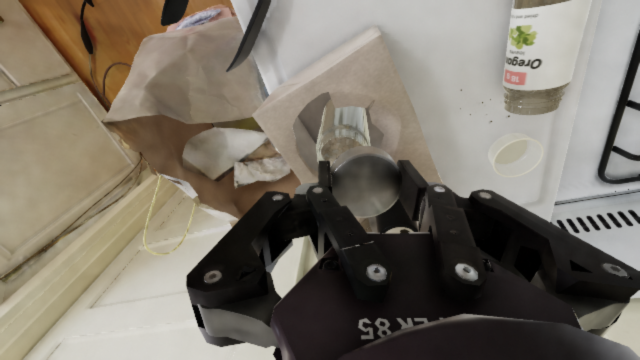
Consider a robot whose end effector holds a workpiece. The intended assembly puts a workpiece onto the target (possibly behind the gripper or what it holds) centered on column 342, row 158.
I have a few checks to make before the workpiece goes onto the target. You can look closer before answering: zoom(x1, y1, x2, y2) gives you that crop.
zoom(280, 50, 440, 210)
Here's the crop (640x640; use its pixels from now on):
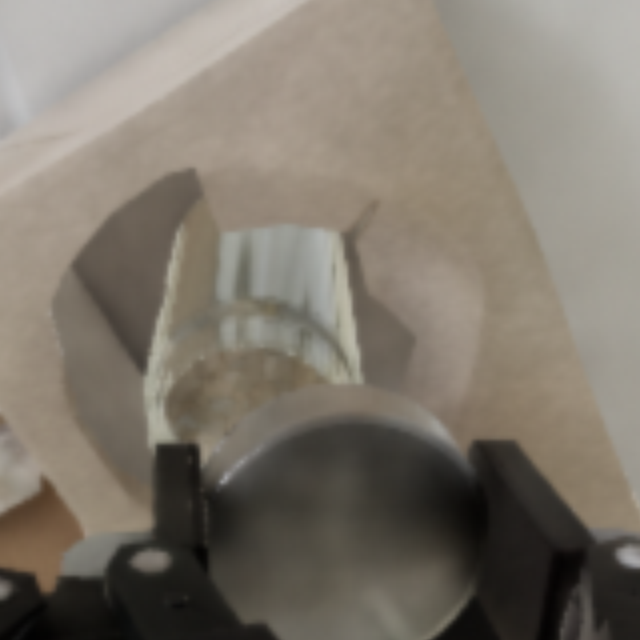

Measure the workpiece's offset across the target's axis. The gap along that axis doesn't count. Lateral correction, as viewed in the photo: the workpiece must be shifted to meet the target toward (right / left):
Left

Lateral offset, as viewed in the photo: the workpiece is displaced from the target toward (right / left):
Right

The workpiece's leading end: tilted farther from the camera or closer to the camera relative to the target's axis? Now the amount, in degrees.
Farther, 8°

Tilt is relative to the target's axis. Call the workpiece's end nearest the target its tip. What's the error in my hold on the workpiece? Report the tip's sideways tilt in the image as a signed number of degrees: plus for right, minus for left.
-7°

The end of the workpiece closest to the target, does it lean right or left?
It leans left.

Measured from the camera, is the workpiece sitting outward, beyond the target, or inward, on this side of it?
Inward

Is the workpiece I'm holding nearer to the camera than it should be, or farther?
It's nearer than it should be.

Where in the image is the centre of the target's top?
[250, 433]

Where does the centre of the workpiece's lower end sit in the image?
[330, 514]

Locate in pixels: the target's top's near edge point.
[246, 338]

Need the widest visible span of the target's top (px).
208 px

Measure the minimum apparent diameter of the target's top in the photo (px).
179 px

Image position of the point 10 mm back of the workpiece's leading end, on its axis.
[341, 542]

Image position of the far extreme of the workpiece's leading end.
[333, 631]

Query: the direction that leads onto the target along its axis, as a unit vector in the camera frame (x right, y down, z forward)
[0.09, -0.57, 0.82]

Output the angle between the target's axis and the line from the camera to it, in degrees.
30°

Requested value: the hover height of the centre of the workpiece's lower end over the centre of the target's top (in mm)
31 mm

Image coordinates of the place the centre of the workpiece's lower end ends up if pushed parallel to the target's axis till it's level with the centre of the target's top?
[323, 420]
